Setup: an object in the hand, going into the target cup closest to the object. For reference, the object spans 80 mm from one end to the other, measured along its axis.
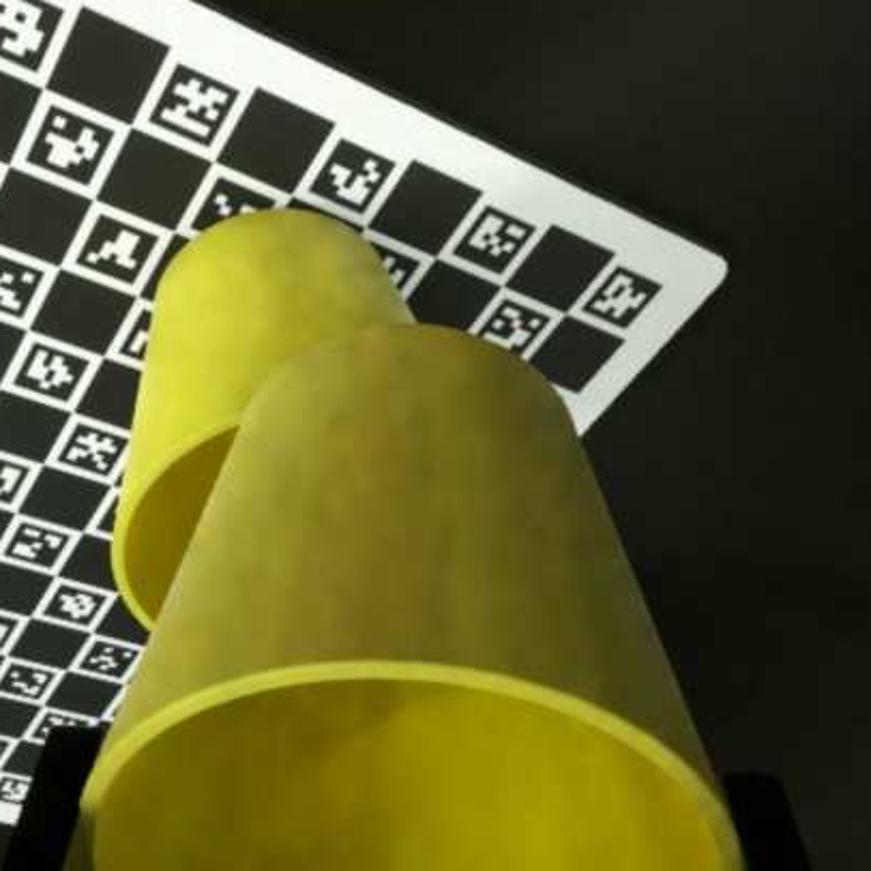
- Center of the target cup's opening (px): (314, 551)
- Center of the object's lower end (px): (405, 458)
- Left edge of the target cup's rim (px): (130, 590)
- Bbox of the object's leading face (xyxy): [240, 319, 576, 577]
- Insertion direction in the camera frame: [-0.09, -0.65, 0.75]
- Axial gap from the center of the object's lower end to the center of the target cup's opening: 7.0 mm
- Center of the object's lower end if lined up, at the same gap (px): (319, 579)
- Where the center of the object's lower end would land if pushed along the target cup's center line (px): (398, 431)

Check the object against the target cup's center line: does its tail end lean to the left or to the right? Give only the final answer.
Left

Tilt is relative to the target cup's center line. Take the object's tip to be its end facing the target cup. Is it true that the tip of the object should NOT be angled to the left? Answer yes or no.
no

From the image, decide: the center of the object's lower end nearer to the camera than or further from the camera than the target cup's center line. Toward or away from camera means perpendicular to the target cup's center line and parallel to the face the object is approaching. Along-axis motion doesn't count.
Nearer

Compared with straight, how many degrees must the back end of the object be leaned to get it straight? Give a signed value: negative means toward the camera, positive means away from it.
+6°
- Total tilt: 12°
